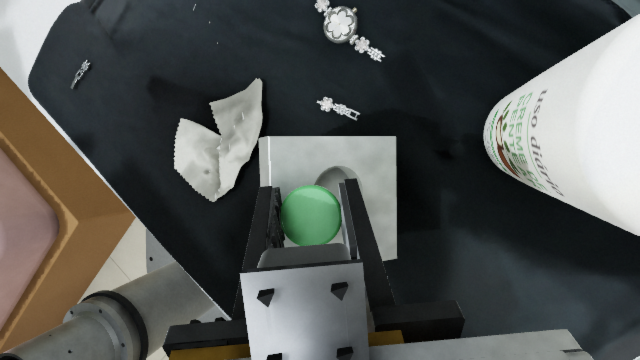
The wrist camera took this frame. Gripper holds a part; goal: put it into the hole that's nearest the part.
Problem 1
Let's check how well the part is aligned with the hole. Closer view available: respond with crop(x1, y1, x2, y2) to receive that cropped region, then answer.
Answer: crop(190, 100, 400, 310)
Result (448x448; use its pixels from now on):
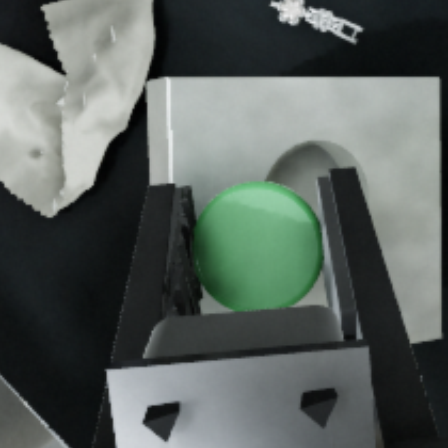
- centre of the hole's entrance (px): [317, 199]
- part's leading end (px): [261, 240]
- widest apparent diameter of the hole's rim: 120 px
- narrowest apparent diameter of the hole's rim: 106 px
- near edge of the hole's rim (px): [264, 184]
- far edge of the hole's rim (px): [366, 214]
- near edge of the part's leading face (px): [205, 223]
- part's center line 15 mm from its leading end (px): [259, 245]
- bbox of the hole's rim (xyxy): [261, 140, 368, 259]
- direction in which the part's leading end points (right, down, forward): [0.01, 0.02, 1.00]
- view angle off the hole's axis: 27 degrees
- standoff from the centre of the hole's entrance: 10.5 mm
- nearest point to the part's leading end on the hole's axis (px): [333, 203]
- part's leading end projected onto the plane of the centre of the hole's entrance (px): [247, 235]
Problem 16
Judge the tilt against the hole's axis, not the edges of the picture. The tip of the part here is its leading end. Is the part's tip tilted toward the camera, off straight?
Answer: No.
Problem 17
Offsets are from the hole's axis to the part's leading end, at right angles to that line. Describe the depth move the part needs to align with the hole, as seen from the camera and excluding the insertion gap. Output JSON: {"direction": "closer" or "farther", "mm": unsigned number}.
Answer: {"direction": "farther", "mm": 18.4}
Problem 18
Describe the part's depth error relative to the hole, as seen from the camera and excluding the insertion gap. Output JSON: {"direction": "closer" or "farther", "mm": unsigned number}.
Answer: {"direction": "closer", "mm": 18.4}
